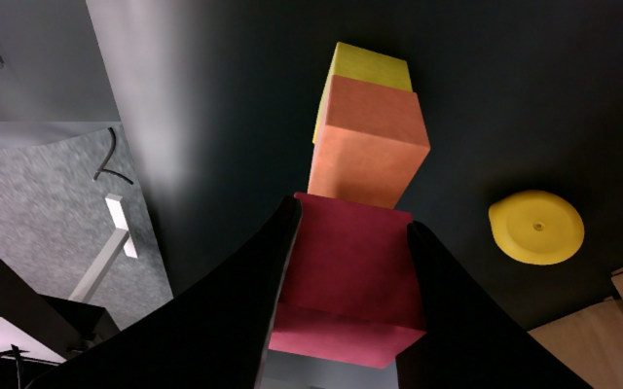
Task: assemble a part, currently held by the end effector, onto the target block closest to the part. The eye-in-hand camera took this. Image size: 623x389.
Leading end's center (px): x=342, y=234
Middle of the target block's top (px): x=362, y=175
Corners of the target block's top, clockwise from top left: x=324, y=124, x=433, y=148, x=390, y=215, x=305, y=197
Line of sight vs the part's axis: 53°
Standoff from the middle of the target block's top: 18 mm
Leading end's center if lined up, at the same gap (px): x=362, y=215
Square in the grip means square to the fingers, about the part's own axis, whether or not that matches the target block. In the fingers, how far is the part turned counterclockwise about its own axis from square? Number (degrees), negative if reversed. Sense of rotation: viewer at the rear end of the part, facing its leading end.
2
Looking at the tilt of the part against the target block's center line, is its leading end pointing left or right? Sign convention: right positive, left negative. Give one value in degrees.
1
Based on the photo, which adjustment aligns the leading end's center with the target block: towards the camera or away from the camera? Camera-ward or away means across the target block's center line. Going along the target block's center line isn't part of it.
Towards
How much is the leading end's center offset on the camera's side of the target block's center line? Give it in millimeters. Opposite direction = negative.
-11
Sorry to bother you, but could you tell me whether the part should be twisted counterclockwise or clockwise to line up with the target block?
Clockwise
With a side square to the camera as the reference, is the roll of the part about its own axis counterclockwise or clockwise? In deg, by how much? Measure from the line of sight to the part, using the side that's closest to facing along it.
Clockwise, 9°
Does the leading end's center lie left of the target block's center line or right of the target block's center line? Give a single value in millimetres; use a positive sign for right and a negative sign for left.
-6
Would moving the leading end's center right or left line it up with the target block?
Right
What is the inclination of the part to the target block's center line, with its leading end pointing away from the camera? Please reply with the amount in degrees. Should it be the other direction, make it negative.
1
